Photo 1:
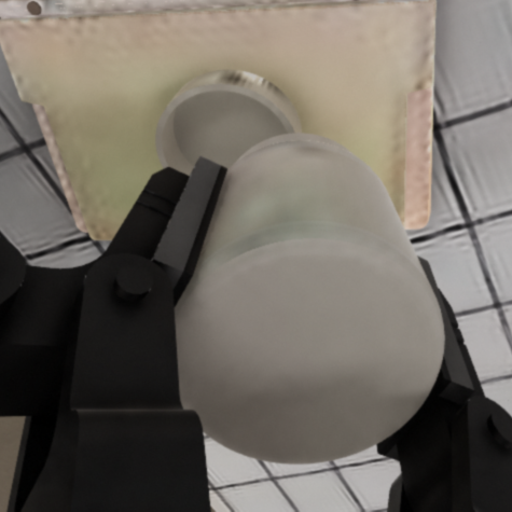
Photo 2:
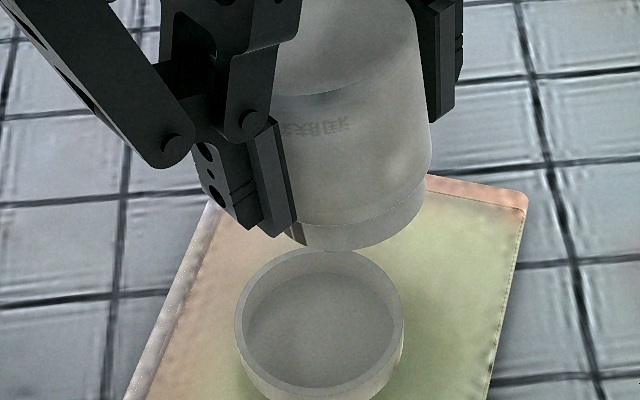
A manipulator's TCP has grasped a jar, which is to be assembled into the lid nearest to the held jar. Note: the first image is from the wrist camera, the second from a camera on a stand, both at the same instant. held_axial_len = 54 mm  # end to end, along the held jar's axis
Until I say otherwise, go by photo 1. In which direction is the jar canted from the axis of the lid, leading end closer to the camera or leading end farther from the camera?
Farther
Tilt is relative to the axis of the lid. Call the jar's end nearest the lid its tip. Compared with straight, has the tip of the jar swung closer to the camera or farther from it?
farther
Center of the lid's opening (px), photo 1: [226, 150]
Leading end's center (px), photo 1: [297, 205]
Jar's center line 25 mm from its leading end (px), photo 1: [301, 259]
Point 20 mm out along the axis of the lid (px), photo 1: [210, 186]
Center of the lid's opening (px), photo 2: [318, 317]
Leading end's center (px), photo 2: [348, 193]
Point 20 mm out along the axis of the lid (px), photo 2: [312, 280]
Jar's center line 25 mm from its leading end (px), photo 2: [332, 123]
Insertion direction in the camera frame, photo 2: [0.07, 0.57, 0.82]
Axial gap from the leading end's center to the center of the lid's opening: 25 mm
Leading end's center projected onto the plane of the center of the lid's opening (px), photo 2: [351, 244]
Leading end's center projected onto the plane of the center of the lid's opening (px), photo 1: [305, 155]
